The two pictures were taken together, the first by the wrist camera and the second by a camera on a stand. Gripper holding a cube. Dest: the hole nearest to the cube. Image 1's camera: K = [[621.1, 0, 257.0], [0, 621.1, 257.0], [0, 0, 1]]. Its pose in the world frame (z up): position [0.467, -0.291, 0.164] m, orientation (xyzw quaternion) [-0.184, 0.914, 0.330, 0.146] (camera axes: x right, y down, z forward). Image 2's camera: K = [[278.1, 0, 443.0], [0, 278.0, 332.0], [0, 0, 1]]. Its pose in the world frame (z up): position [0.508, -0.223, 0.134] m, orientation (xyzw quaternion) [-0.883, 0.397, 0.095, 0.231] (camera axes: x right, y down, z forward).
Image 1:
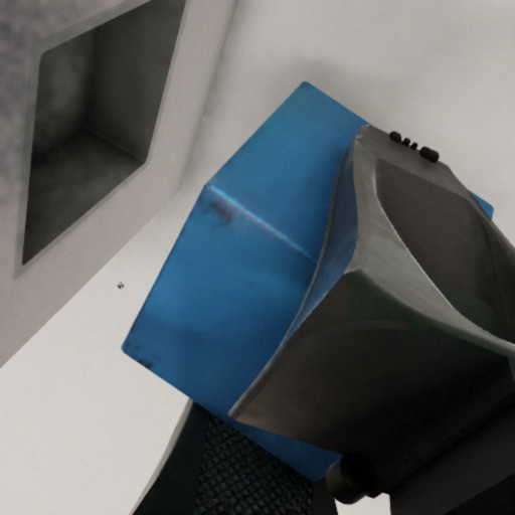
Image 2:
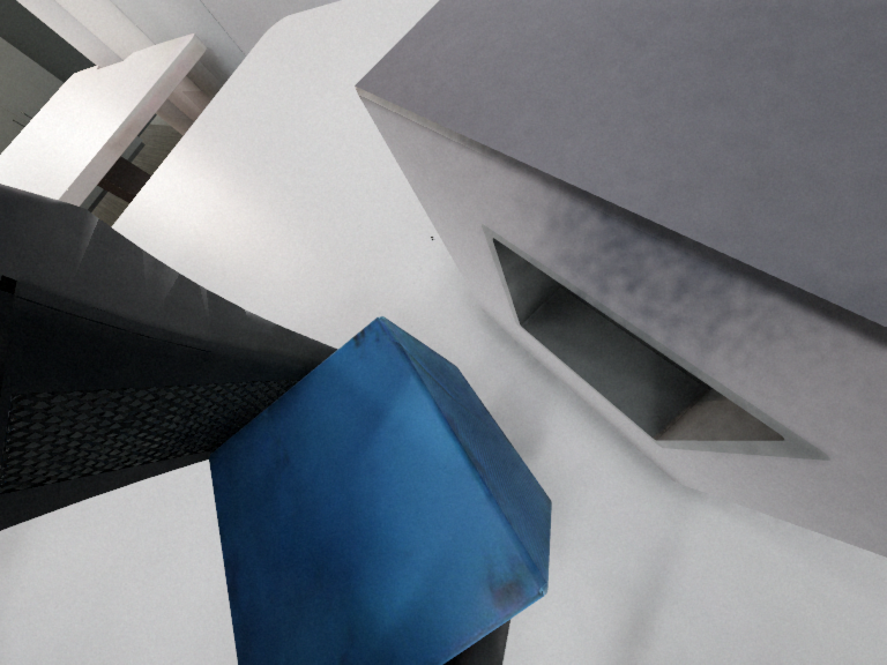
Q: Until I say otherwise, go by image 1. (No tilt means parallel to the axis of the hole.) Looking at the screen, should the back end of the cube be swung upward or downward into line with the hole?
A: upward
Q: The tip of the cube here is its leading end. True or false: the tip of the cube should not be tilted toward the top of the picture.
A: True
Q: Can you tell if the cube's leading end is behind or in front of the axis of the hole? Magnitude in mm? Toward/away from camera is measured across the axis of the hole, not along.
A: Behind, 0.1 mm
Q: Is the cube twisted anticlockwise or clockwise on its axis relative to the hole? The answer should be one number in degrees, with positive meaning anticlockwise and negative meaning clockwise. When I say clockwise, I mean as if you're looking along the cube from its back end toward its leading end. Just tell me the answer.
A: -1
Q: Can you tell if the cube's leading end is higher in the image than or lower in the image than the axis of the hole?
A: Lower
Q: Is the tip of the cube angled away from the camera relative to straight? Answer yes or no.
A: no
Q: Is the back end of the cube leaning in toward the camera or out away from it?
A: away
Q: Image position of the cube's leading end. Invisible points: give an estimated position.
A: (212, 212)
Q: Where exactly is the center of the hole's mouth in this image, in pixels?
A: (107, 122)
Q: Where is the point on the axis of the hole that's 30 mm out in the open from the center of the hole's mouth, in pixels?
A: (227, 188)
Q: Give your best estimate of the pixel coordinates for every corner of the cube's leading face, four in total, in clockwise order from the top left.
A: (304, 77), (218, 228), (117, 351), (202, 184)
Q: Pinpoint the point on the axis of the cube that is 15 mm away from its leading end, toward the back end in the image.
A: (271, 251)
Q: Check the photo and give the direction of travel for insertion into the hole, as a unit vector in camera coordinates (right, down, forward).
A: [-0.87, -0.49, 0.09]
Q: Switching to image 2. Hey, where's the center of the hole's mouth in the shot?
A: (585, 353)
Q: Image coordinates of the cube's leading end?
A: (480, 422)
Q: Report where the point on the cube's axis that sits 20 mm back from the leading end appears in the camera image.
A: (416, 470)
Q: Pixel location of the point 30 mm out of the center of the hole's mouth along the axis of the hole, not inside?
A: (495, 439)
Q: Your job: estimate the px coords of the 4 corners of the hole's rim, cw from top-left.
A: (491, 236), (791, 441), (655, 440), (520, 325)
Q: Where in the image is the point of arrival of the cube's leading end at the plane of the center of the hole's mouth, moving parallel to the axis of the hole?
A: (570, 336)
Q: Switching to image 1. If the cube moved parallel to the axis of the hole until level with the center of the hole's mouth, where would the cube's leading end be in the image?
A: (94, 145)
